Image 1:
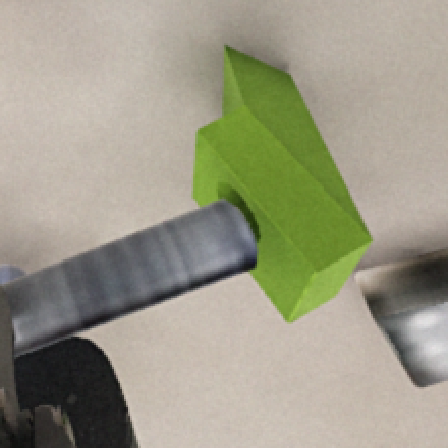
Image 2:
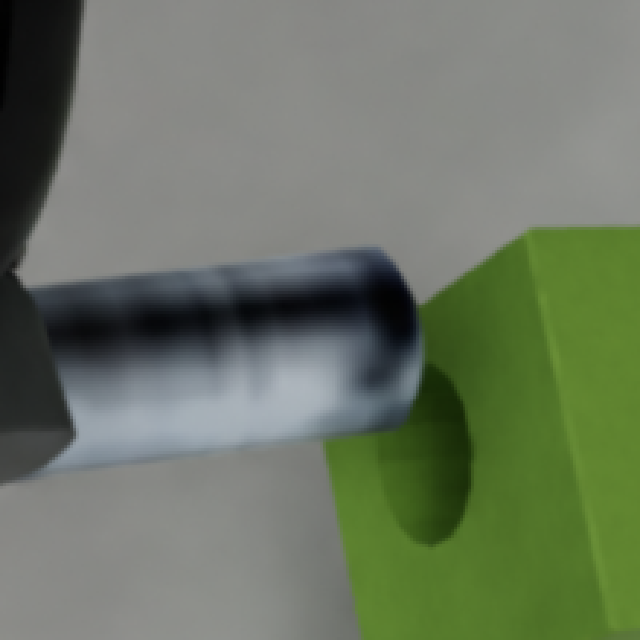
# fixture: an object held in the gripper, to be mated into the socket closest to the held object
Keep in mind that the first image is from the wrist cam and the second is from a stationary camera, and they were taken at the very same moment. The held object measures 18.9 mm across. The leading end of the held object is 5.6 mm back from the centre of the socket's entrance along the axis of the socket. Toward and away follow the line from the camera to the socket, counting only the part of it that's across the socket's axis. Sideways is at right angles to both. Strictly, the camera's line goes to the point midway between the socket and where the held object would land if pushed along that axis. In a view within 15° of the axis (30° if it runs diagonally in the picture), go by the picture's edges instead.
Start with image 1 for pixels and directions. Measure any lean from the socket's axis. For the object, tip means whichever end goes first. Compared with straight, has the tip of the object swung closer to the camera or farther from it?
closer

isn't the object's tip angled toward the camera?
yes

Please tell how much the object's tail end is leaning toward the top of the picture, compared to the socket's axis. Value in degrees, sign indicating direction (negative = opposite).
8

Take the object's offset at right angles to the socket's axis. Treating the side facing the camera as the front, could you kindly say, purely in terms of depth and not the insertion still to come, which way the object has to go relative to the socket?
Toward the back

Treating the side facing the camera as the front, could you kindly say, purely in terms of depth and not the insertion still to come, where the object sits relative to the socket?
In front of it
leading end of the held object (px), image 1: [244, 230]
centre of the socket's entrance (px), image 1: [237, 211]
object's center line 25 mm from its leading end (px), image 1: [155, 263]
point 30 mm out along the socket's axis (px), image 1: [147, 261]
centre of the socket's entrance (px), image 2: [423, 453]
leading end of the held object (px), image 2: [397, 336]
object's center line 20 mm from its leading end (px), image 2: [213, 359]
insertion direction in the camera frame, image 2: [0.86, -0.08, 0.50]
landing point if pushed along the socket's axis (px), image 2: [444, 334]
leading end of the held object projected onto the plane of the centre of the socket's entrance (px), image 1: [262, 220]

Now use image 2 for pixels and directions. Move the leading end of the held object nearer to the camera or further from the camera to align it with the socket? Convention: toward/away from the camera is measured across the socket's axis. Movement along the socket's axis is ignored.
further

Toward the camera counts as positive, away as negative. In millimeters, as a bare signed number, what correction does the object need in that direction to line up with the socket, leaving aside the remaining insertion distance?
-5.7

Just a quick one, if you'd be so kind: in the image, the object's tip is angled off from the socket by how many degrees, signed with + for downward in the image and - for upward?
-4°
